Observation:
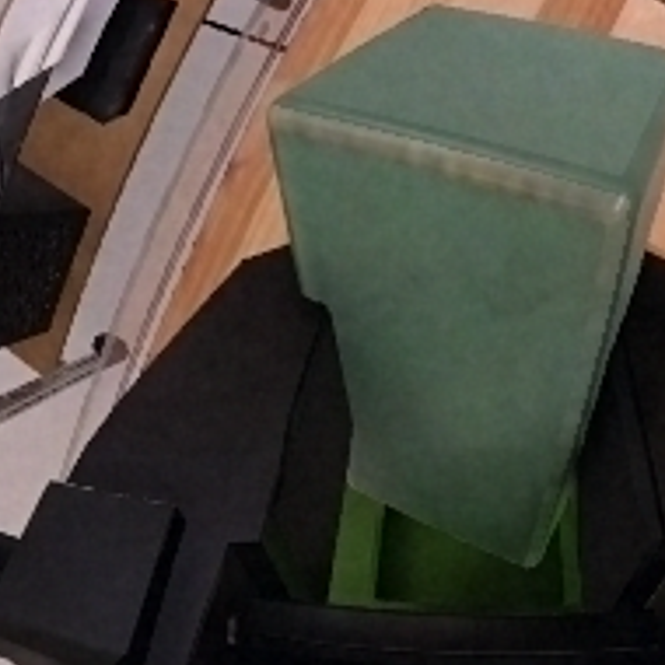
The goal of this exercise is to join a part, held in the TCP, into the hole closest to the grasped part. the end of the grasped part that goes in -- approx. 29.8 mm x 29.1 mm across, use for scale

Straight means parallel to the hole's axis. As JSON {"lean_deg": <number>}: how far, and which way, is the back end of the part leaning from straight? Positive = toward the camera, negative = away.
{"lean_deg": 3}
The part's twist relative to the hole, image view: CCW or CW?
CW
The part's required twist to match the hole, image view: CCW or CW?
CCW
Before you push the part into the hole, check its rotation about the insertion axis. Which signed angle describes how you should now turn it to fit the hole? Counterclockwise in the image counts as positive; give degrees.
+25°
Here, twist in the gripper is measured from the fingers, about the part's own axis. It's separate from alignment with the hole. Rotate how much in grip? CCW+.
+25°
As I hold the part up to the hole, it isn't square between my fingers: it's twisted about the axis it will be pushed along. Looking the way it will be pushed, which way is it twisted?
Clockwise
